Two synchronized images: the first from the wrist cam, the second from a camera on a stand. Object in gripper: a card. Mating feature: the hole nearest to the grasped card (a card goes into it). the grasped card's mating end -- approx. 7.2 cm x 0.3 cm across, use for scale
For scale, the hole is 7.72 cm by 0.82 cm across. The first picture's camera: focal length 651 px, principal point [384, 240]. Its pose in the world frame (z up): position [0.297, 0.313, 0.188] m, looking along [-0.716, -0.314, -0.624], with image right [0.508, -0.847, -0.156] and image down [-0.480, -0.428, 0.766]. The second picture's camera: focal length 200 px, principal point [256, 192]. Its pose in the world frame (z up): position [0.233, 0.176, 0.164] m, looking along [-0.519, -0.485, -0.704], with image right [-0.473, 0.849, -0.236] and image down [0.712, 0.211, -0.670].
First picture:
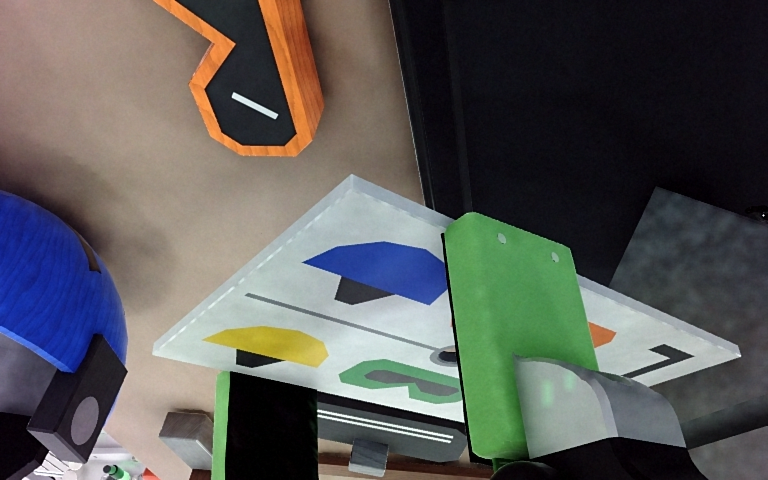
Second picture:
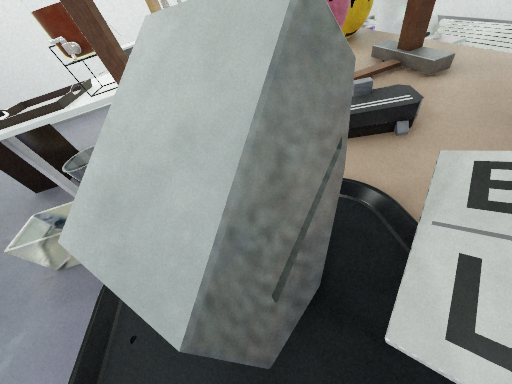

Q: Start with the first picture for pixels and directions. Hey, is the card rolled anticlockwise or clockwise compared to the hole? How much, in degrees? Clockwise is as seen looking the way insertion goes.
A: 0°
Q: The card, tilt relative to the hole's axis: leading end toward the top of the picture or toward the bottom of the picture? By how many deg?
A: 6° up
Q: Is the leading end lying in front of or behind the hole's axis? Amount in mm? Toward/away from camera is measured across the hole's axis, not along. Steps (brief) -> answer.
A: The first picture: leading end at [607, 394], hole at [693, 433]
The second picture: leading end at [418, 223], hole at [316, 201]
Let g be the gap along the axis, d the offset away from the first picture's camera, and s the offset downward in the first picture
s ≈ 0.4 mm
In the first picture it looks 21.9 mm out along the axis: 0.68 g + 0.74 d = 21.9
In the second picture it looks 31.1 mm out along the axis: 0.98 g + 0.2 d - 0.05 s = 31.1
Solving: g = 31.7 mm, d = 0.5 mm
So: 0.5 mm behind
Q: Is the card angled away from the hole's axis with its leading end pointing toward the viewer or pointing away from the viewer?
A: away
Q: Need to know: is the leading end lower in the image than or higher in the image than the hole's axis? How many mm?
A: 0.4 mm lower
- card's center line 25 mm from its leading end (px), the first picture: [546, 376]
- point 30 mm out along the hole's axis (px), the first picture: [614, 395]
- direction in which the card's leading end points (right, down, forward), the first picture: [0.79, 0.31, 0.54]
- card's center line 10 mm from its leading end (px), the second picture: [464, 232]
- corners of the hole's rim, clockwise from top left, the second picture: [342, 134], [341, 149], [276, 304], [271, 296]
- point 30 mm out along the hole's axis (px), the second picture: [412, 223]
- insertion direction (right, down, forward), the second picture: [-0.85, -0.21, 0.48]
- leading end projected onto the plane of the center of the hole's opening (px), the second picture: [317, 199]
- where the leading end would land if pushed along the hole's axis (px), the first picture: [691, 434]
